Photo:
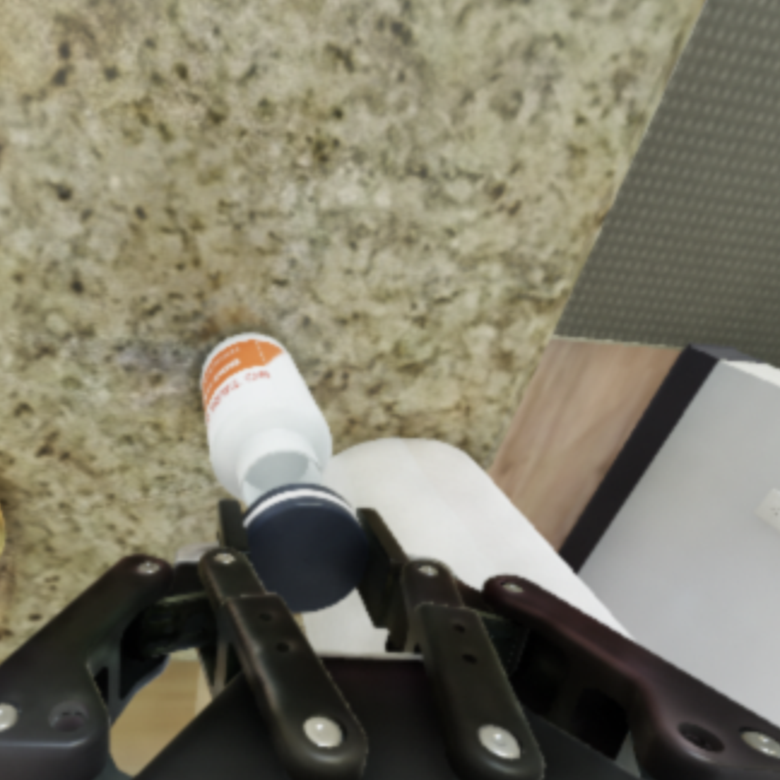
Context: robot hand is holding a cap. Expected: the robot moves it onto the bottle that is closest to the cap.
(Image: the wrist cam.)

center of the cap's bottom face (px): (297, 537)
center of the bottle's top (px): (281, 485)
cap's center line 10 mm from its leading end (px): (302, 554)
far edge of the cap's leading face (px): (312, 585)
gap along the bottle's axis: 3.32 cm
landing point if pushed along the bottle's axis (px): (279, 481)
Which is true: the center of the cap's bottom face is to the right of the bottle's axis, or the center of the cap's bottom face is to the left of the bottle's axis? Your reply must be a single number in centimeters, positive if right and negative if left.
-0.05
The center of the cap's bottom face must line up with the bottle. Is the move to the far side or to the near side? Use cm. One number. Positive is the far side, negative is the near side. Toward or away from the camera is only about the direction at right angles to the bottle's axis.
0.22
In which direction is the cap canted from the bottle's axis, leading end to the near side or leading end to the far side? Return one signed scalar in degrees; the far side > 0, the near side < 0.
9.7
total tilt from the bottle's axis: 9.8 degrees
